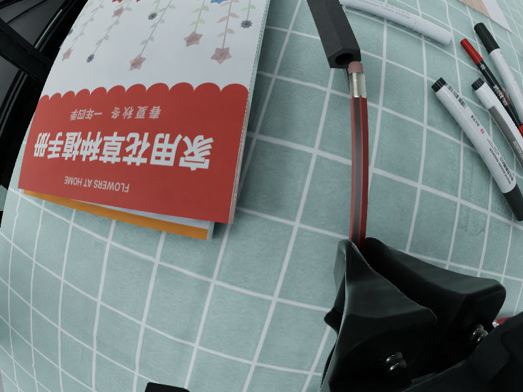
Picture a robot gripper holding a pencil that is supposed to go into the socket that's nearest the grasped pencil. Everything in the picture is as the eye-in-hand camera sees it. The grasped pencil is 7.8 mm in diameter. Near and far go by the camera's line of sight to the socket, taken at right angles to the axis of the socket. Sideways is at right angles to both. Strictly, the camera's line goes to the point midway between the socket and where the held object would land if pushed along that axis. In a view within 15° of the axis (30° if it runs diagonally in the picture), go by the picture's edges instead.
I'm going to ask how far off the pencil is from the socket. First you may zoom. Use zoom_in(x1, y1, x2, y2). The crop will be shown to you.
zoom_in(310, 20, 410, 120)
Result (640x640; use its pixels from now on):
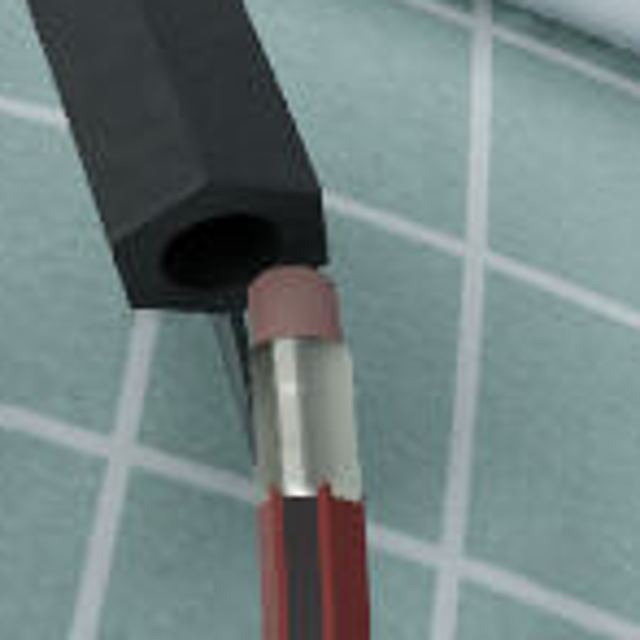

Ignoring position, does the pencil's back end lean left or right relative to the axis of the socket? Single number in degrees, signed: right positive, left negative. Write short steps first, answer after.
Leading end at x=291, y=279
20 mm back along its center line: x=311, y=535
If it were straight, that would be at x=367, y=512
The difference has a component of 60.0 px left
At about 13.78 px/mm, that's 60.0 / 13.78 = 4.4 mm
Its back end leans asin(4.4 / 20) = 13° that way, so its leading end points right
Final answer: -13

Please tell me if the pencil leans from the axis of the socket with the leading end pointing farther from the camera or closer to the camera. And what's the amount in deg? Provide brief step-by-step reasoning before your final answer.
If it were straight, the pencil would be seen about 58° from end-on
It's seen about 67° from end-on
Its back end leans 67 - 58 = 9° farther from the camera, so its leading end points closer to the camera
Final answer: Closer, 9 degrees

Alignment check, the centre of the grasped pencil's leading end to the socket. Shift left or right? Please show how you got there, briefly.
Leading end at x=291, y=279, socket at x=223, y=252
Gap along the axis ≈ 3.6 mm
Pushed straight in, it lands at x=278, y=241
Its miss has a component of 55.6 px right
Scale that way ≈ 12.99 px/mm
Offset = 55.6 / 12.99 = 4.3 mm
Final answer: Left
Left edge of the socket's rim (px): x=160, y=271
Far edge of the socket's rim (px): x=236, y=286
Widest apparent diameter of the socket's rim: 130 px
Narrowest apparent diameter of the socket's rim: 71 px
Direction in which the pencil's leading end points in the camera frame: [-0.01, -0.99, -0.12]
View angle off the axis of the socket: 56 degrees
